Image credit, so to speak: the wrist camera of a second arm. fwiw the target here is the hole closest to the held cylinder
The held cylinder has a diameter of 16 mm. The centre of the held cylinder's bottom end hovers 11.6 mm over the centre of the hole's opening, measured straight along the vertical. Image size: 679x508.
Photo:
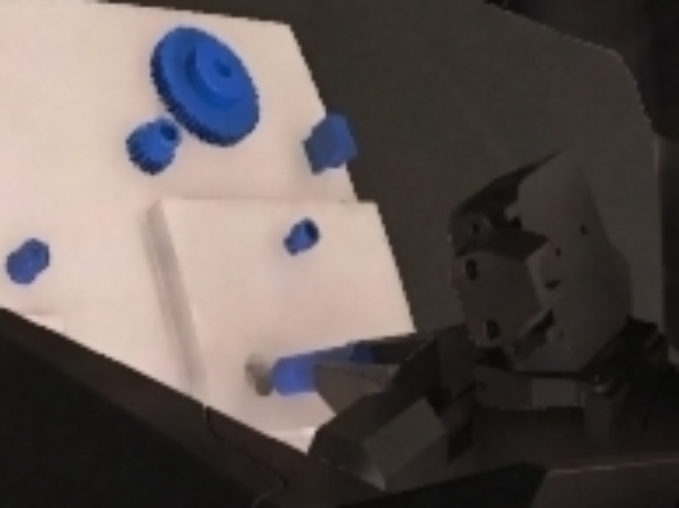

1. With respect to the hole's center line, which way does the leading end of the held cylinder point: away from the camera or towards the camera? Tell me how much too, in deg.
Hard to tell from this view: probably between 11° towards and 21° away. I'd look again from closer, or from another side.
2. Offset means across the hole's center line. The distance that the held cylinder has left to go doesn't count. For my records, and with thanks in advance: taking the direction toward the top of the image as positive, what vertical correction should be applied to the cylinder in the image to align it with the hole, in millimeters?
+5.2 mm
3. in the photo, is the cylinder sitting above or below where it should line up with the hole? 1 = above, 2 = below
2
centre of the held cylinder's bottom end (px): [284, 376]
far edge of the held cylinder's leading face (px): [296, 370]
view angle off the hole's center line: 46°
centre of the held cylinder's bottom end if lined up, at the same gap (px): [277, 366]
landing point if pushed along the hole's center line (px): [267, 385]
